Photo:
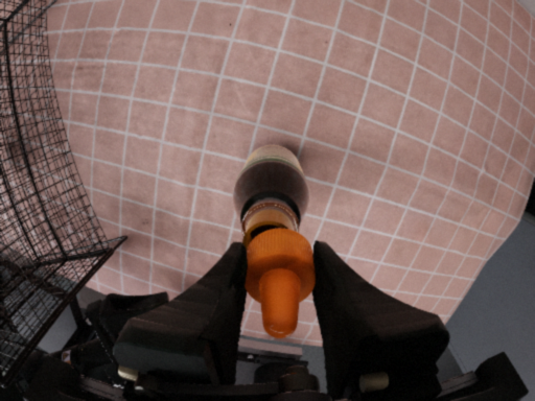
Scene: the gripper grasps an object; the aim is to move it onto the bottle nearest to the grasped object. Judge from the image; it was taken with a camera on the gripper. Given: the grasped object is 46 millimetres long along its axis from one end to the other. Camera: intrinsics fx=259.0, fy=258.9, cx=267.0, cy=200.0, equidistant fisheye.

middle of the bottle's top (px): x=269, y=245
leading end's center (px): x=279, y=256
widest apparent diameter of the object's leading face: 66 px
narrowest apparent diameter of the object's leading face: 54 px
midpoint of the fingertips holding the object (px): x=279, y=258
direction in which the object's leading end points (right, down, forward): [0.02, -0.38, 0.92]
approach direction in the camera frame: [0.03, -0.34, 0.94]
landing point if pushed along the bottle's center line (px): x=279, y=253

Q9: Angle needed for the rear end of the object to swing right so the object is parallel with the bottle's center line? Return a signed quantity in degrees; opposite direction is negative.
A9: 0

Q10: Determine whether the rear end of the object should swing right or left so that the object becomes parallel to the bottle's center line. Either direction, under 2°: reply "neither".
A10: neither

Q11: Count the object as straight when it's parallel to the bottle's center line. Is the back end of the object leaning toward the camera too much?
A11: No

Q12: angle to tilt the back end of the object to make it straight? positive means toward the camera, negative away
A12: +3°

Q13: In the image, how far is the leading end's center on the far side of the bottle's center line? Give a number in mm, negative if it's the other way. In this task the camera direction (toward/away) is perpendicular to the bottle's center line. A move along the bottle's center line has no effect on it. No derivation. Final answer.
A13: 4.3

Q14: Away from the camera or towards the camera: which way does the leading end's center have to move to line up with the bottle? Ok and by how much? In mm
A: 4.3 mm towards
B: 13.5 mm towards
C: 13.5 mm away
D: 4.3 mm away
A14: A
